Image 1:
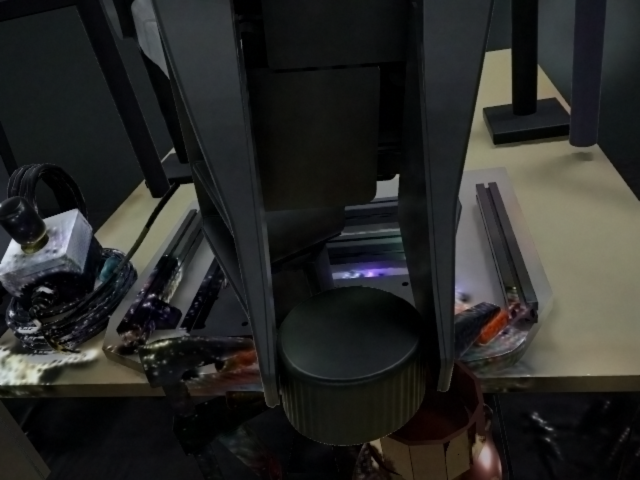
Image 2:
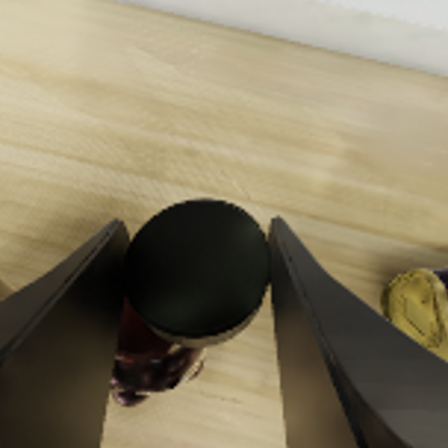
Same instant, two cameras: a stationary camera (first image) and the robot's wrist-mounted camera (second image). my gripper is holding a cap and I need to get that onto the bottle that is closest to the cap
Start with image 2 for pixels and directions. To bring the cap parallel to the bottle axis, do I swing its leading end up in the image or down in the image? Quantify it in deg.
1.4° down
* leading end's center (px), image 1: (355, 390)
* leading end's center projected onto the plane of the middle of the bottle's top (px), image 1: (361, 420)
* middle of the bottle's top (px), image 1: (421, 394)
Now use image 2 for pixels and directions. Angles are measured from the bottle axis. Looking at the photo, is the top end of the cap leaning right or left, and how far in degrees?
Left, 7.6°
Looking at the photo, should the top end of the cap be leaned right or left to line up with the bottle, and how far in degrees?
Right, 7.6°
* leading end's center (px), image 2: (198, 280)
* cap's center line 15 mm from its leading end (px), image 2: (195, 266)
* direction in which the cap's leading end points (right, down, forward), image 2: [0.10, 0.24, 0.97]
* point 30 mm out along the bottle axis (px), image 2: (131, 278)
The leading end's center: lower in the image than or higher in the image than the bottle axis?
higher
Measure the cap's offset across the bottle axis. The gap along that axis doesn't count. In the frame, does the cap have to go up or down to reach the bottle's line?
It has to go down in the frame.
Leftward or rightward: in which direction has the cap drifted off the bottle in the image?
Rightward
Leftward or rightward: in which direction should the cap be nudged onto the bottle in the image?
Leftward
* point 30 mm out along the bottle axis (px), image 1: (410, 312)
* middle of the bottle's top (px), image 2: (137, 303)
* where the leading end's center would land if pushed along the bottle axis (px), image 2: (196, 289)
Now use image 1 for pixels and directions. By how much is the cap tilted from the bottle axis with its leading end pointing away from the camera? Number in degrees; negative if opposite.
-1.9
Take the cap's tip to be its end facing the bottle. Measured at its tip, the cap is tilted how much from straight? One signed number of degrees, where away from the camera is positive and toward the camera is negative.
-1.9°
